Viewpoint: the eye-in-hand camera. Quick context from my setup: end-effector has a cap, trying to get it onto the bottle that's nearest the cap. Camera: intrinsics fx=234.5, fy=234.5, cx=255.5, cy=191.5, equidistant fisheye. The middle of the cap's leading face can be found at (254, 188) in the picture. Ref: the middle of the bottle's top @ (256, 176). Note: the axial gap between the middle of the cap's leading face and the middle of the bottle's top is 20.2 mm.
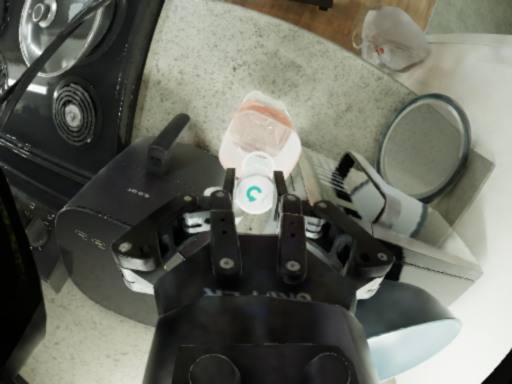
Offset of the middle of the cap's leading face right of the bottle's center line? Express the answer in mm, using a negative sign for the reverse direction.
-0.3
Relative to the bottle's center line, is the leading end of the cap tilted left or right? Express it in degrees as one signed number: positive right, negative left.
-3
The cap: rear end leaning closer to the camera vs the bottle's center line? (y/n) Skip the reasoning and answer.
Yes
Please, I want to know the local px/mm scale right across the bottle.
1.1
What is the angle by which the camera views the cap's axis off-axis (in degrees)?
11
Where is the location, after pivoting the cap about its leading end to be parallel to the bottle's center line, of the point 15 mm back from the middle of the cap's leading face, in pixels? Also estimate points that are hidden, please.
(254, 198)
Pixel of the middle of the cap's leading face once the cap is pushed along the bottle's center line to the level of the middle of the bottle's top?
(255, 177)
